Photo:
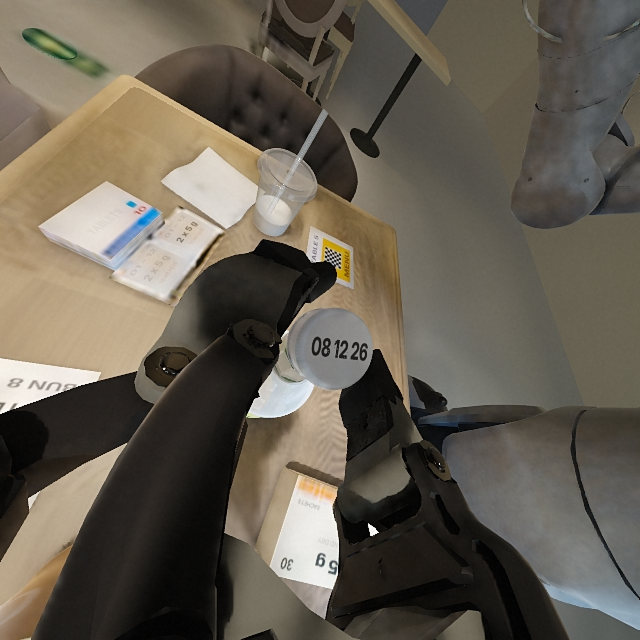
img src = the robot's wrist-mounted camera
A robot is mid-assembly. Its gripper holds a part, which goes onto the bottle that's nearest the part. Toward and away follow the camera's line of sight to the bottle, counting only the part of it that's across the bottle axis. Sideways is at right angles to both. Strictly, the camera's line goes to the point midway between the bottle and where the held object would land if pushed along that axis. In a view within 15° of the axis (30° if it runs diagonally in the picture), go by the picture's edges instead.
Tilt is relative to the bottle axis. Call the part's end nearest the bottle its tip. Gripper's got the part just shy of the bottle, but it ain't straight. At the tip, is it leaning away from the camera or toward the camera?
Away
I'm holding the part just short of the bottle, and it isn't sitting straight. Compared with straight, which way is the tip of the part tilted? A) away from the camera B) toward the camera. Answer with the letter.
A
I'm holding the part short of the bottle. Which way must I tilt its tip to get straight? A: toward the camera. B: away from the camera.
A
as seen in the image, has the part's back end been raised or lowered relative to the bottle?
it's been lowered.
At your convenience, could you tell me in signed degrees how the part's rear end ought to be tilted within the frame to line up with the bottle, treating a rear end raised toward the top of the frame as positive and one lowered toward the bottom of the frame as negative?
+12°
